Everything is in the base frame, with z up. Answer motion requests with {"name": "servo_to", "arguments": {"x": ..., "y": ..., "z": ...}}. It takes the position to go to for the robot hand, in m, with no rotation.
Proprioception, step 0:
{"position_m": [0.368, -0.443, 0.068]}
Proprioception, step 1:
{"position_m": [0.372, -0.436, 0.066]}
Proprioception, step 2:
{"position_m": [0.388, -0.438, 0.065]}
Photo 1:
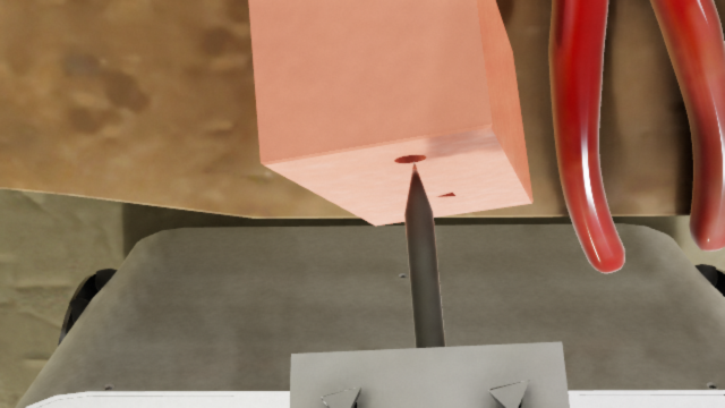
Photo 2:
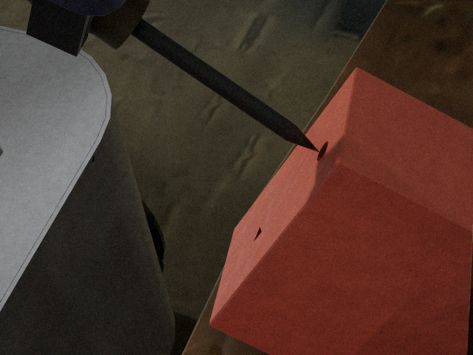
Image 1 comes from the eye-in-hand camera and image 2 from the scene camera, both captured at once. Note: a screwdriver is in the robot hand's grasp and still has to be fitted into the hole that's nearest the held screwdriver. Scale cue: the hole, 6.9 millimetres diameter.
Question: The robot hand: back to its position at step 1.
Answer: {"name": "servo_to", "arguments": {"x": 0.372, "y": -0.436, "z": 0.066}}
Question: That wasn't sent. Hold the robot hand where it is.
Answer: {"name": "servo_to", "arguments": {"x": 0.388, "y": -0.438, "z": 0.065}}
